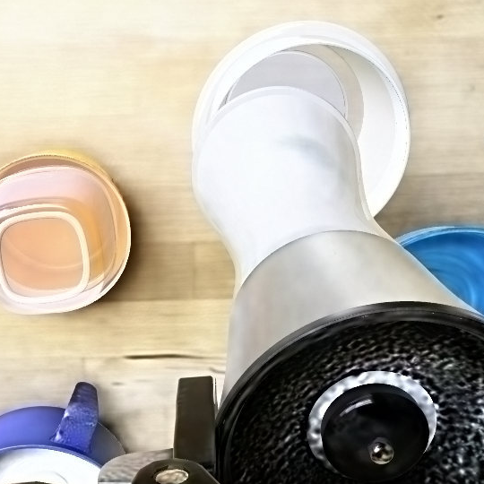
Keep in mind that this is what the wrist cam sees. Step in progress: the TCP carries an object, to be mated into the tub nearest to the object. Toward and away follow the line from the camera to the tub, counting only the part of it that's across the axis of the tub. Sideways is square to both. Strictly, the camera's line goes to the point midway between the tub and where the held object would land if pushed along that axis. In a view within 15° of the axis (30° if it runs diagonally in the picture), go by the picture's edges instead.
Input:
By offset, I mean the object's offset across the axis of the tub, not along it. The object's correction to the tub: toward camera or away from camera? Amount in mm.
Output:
Away from camera, 12 mm.
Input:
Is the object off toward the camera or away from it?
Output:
toward
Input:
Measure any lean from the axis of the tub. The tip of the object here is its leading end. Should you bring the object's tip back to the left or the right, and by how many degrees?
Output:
The left, 1.8°
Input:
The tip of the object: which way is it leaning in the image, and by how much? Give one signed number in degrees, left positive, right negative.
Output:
-1.8°
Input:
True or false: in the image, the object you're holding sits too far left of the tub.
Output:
True
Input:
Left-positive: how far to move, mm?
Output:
-16 mm
